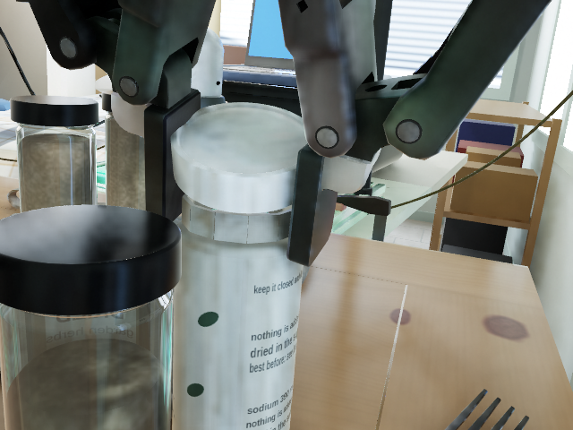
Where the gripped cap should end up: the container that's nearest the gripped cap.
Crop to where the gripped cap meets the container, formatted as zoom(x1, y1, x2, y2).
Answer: zoom(130, 50, 360, 280)
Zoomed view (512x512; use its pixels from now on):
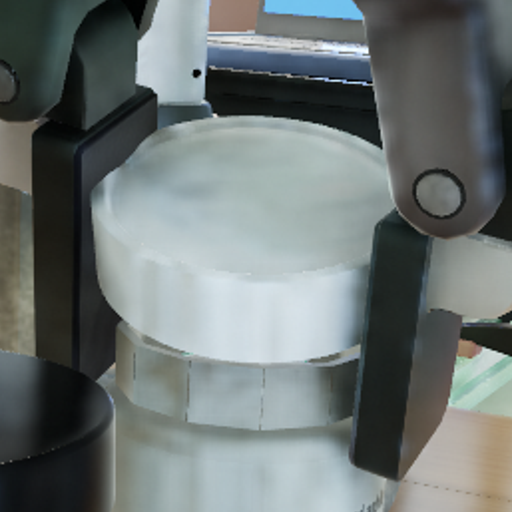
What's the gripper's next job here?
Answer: Tilt the gripped cap's top 21 deg farther from the camera, pivoting on its bottom. Move the gripped cap 4.4 mm farther from the camera. Then push it straight on.
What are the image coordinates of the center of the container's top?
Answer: (251, 330)
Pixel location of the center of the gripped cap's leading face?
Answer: (257, 268)
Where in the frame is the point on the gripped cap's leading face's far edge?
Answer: (260, 189)
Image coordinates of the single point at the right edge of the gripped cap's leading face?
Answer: (415, 275)
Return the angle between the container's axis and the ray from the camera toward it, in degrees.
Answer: 75 deg
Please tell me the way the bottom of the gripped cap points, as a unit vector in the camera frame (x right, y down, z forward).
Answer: [-0.07, 0.79, 0.61]
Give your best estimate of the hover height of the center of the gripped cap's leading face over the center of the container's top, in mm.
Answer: 9.7 mm
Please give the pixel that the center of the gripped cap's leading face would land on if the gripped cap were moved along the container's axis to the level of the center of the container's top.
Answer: (253, 338)
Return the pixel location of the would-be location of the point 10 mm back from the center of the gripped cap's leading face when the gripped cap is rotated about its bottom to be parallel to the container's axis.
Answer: (262, 192)
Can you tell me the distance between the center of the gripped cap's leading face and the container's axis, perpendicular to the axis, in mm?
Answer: 4.4 mm
